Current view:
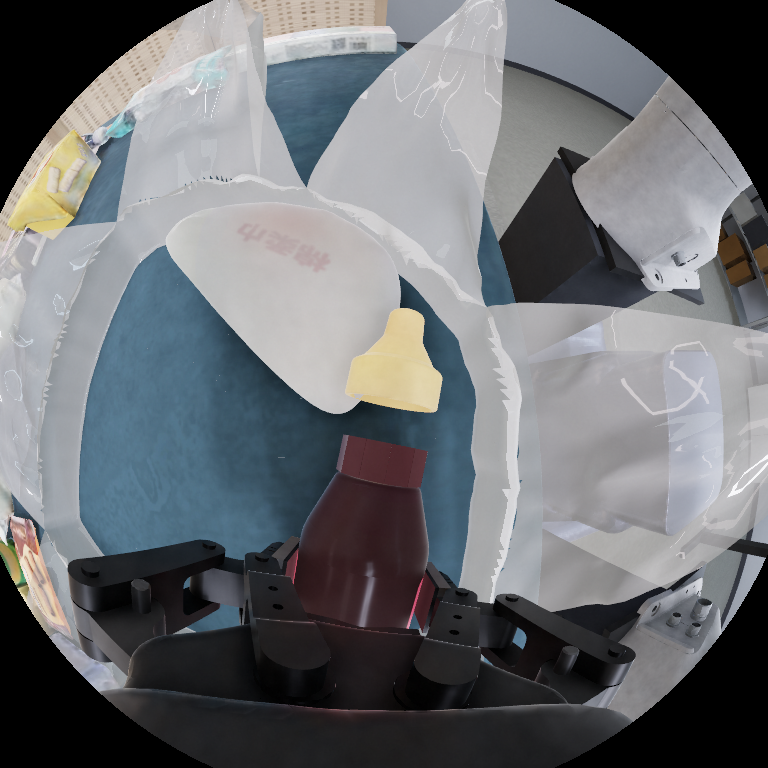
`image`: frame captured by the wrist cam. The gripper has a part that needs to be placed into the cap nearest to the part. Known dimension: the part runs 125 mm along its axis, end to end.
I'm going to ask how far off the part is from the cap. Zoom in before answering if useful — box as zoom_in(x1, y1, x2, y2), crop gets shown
zoom_in(200, 320, 590, 710)
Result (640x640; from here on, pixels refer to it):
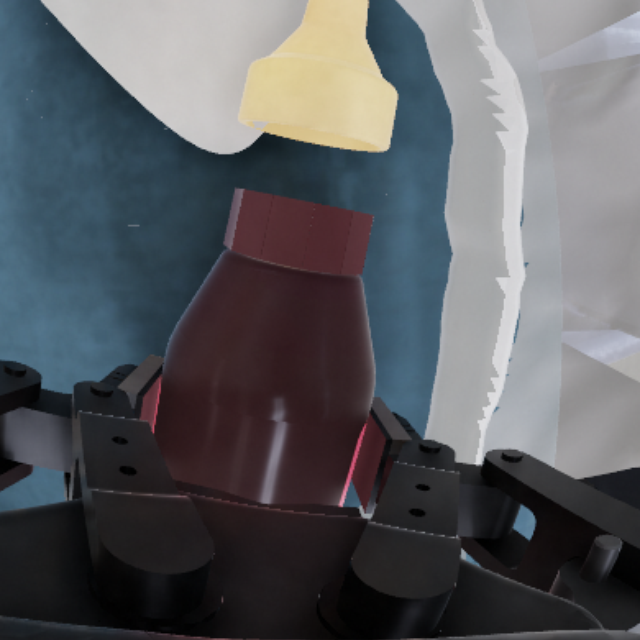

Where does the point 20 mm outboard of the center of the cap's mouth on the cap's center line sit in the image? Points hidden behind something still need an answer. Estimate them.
(298, 207)

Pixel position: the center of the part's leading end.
(305, 202)

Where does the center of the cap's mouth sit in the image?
(312, 136)

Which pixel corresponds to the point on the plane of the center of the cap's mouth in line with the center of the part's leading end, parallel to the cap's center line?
(318, 135)

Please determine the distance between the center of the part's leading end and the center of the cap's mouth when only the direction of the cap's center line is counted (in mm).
18.0 mm

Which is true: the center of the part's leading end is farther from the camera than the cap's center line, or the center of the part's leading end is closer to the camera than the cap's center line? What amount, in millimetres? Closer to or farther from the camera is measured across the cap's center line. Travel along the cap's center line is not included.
Can't tell exactly from this view: probably between 15.0 mm closer and 5.0 mm farther. I'd look again from closer, or from another side.

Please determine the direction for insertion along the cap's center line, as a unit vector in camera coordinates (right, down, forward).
[0.20, -0.97, 0.16]

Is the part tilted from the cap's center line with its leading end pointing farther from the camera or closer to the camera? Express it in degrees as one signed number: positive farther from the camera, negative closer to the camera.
3

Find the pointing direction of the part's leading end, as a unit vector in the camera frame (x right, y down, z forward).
[0.20, -0.96, 0.22]
